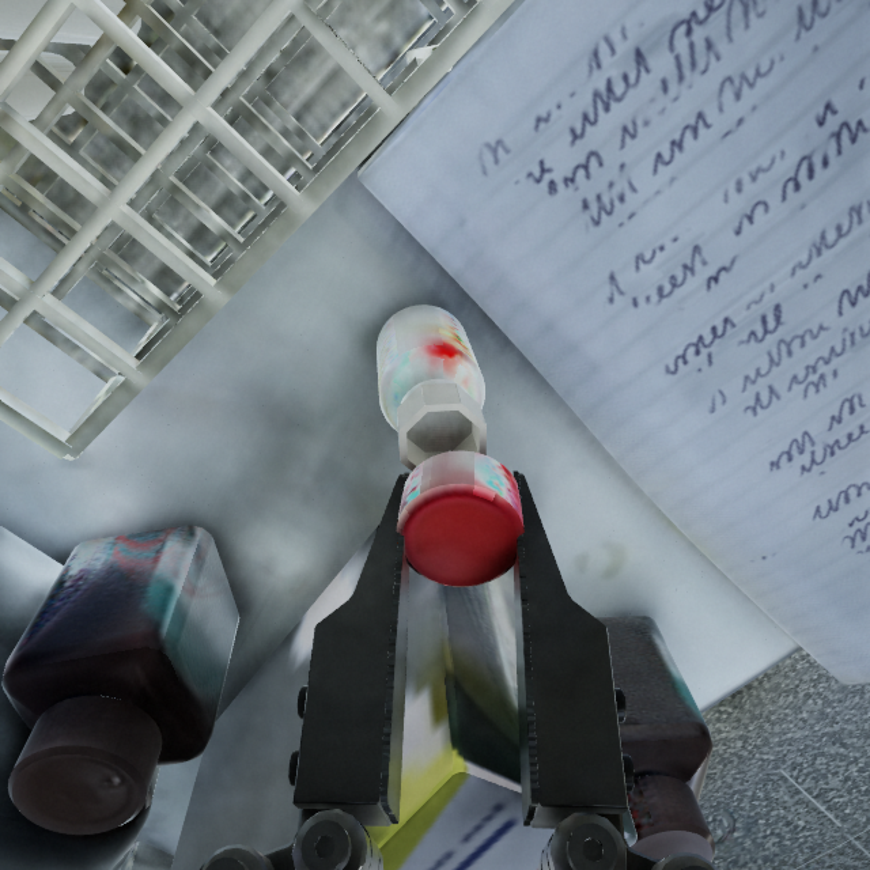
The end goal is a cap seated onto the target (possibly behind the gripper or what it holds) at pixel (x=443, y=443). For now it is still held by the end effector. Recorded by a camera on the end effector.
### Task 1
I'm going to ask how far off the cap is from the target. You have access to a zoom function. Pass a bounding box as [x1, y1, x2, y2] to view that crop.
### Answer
[310, 340, 610, 640]
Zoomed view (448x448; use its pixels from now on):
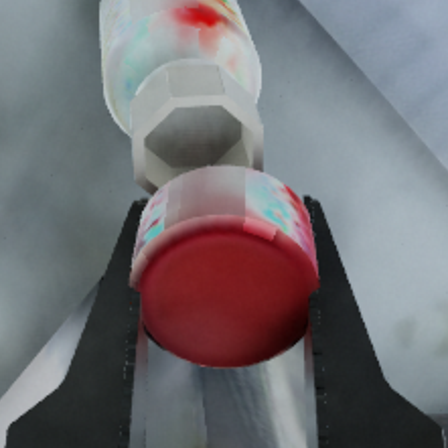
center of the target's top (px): (198,154)
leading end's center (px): (225,239)
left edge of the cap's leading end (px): (139,251)
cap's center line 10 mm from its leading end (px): (224,286)
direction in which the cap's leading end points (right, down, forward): [0.05, -0.49, 0.87]
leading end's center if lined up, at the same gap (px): (202,171)
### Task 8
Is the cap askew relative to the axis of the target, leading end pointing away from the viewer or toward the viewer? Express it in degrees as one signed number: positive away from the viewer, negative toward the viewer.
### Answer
-1
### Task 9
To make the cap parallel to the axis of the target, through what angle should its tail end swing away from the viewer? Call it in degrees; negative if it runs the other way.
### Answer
-1
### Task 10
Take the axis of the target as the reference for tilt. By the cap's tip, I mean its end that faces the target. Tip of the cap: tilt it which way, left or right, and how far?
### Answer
8° to the left
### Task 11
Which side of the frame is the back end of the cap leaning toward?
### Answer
Left
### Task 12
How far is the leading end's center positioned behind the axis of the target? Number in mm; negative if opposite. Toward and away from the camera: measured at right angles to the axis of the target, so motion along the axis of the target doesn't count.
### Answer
10.5
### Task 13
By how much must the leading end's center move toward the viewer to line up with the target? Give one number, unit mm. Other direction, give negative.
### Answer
10.5
